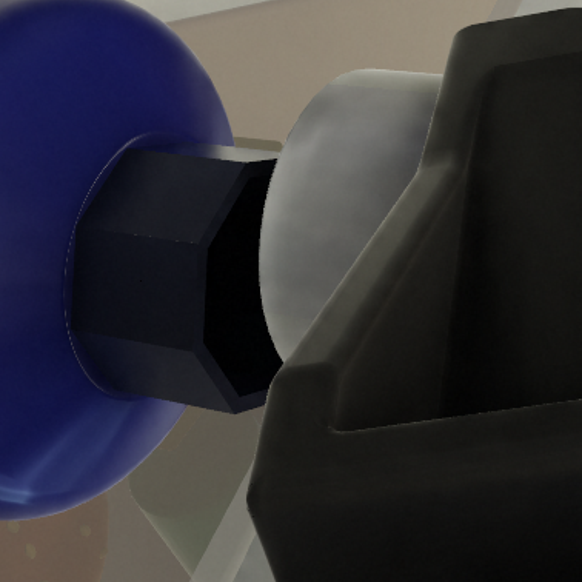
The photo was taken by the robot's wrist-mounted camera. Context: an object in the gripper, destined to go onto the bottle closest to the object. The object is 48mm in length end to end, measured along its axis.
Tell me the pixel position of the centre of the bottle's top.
(270, 282)
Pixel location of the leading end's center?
(349, 227)
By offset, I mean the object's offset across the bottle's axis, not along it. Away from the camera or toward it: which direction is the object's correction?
Toward the camera.
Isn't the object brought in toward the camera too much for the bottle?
No
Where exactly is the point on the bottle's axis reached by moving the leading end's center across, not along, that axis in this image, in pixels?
(320, 290)
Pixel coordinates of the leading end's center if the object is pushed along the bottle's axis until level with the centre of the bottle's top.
(300, 221)
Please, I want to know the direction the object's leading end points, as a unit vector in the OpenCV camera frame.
[-0.85, -0.02, 0.52]
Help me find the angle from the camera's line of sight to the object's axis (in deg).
58 degrees
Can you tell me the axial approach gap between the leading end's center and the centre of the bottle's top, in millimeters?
5.4 mm
